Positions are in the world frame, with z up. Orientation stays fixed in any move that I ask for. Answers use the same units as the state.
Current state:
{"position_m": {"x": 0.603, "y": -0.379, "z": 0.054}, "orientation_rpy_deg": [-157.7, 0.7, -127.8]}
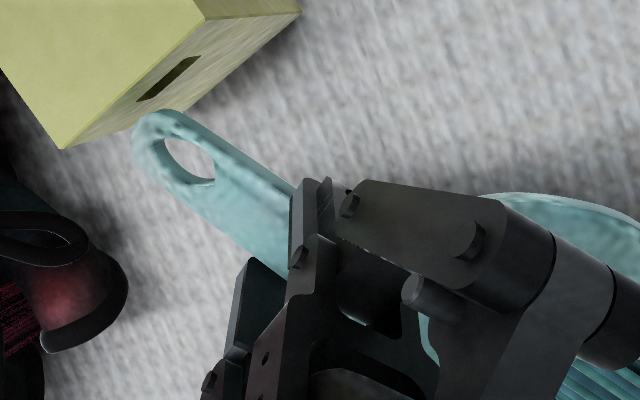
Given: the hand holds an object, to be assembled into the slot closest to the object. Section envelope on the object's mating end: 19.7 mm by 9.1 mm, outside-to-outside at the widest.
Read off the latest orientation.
[-157.7, 0.7, -127.8]
